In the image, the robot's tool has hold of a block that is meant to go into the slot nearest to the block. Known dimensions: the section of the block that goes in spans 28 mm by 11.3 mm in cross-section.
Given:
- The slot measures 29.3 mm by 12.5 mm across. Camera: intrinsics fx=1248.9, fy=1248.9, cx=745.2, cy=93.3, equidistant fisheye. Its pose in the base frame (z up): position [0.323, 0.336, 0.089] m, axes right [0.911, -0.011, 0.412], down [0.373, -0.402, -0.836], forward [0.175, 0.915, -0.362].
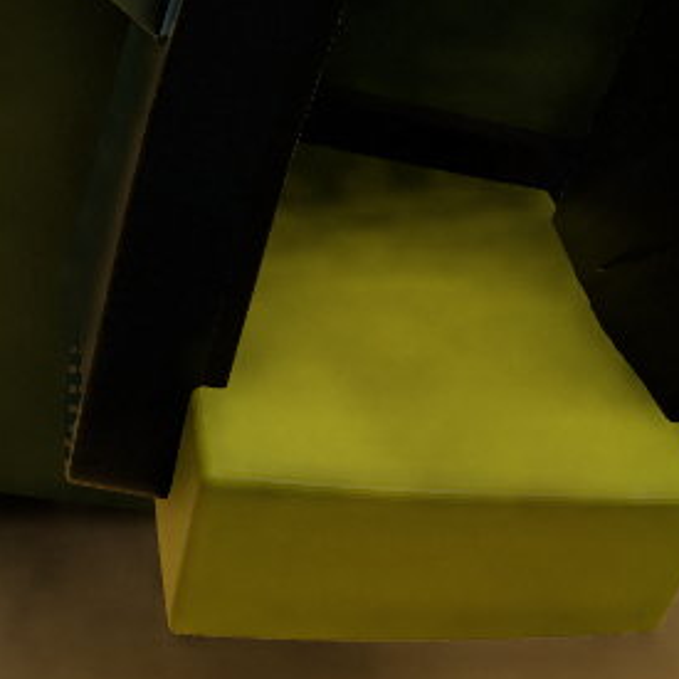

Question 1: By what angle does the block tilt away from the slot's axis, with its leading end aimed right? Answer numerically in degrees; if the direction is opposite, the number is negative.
-1
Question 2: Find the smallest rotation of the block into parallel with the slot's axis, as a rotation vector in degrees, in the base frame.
[4, 2, 1]
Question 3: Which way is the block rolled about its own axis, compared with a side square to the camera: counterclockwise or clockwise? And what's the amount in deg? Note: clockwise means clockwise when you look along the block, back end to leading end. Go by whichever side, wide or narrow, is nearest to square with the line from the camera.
clockwise, 31 degrees
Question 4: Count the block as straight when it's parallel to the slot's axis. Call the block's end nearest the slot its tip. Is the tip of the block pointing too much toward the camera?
No
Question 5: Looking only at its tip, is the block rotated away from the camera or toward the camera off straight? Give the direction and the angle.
Away from the camera, 4°
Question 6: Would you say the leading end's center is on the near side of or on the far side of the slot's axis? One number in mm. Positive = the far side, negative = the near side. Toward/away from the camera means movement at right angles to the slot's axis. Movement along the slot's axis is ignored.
-0.4
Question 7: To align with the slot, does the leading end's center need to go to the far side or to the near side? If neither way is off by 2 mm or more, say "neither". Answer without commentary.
neither
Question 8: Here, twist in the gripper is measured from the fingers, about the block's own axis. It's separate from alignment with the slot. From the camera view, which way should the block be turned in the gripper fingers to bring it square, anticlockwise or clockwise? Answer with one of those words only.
clockwise
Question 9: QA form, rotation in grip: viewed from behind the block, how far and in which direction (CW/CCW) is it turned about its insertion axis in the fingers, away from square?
3° CCW
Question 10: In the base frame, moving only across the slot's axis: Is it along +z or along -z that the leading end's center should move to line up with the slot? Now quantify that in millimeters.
-z, 0.4 mm
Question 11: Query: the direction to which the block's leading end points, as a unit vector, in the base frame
[-0.42, 0.91, -0.07]
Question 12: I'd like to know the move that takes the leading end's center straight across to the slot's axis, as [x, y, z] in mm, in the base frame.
[0.2, 0.1, -0.4]
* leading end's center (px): x=348, y=220
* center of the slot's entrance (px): x=338, y=180
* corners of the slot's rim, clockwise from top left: x=169, y=64, x=544, y=149, x=483, y=275, x=126, y=211
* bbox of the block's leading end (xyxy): [138, 111, 551, 309]
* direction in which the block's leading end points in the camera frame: [-0.42, -0.46, 0.78]
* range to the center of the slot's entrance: 9.3 cm
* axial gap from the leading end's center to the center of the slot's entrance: 5.4 mm
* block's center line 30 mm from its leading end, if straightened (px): x=448, y=562
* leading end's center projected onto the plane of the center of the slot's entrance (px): x=336, y=175
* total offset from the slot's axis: 0.4 mm
